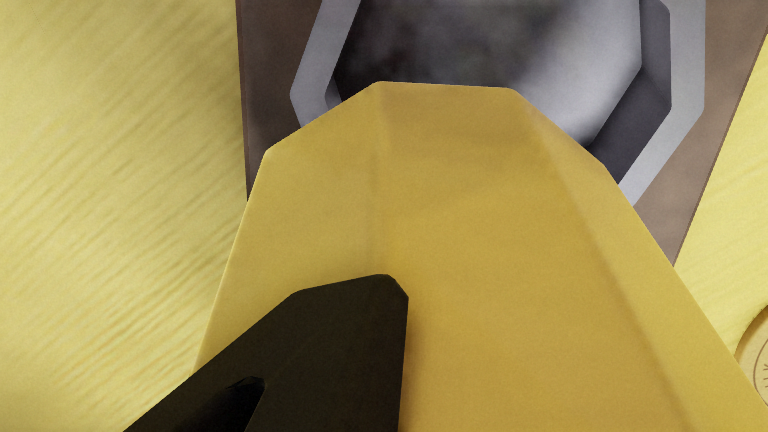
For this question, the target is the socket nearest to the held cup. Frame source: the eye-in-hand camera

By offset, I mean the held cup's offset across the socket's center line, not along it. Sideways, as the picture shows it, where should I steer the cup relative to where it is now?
Further right

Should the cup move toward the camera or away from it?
toward

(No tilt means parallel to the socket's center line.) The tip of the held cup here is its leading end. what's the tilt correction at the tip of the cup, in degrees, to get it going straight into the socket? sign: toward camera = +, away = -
+9°

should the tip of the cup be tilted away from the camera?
no
